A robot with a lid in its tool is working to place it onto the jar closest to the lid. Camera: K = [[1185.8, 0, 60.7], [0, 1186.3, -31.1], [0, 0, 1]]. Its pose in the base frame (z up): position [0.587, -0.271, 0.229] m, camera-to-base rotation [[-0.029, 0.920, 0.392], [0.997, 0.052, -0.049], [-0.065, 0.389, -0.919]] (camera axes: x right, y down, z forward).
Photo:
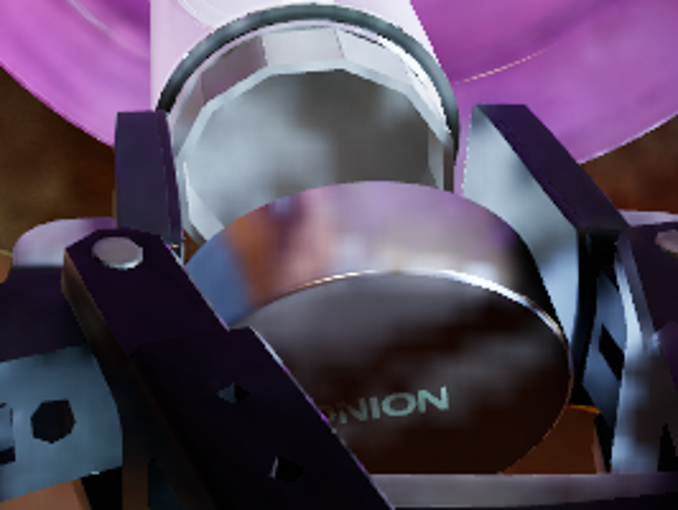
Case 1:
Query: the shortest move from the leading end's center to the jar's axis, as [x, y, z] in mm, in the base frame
[-4.0, -1.9, 0.0]

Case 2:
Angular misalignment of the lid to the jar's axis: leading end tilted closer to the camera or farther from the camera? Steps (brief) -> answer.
If it were straight, the lid would be seen about 40° from end-on
It's seen about 52° from end-on
Its rear end leans 52 - 40 = 12° farther from the camera, so its leading end points closer to the camera
Answer: closer

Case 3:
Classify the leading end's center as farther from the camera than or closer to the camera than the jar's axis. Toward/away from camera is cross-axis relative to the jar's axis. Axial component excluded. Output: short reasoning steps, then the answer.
Leading end at x=350, y=312, jar at x=314, y=183
Gap along the axis ≈ 21.1 mm
Pushed straight on, it lands at x=325, y=209
Its miss has a component of 27.9 px farther from the camera
Scale that way ≈ 6.32 px/mm
Offset = 27.9 / 6.32 = 4.4 mm
Answer: farther

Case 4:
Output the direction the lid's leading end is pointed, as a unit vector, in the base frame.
[-0.20, -0.07, -0.98]

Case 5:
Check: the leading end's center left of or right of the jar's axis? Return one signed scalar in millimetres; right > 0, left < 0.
0.6

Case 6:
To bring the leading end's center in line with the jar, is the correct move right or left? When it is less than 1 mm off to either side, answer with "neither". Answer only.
neither

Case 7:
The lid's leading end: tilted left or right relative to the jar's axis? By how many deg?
0°

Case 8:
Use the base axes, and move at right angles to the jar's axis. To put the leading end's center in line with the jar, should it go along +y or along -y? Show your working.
Move right ≈ -0.6 mm, along [-0.30, 0.95, 0.00]
Move farther from the camera ≈ -4.4 mm, along [0.95, 0.30, 0.00]
y: -0.6 × 0.95 + -4.4 × 0.3 = -1.9 mm
Answer: -y
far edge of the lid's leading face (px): x=375, y=419
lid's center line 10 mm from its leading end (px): x=368, y=384
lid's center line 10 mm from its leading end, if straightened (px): x=364, y=371
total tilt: 12°
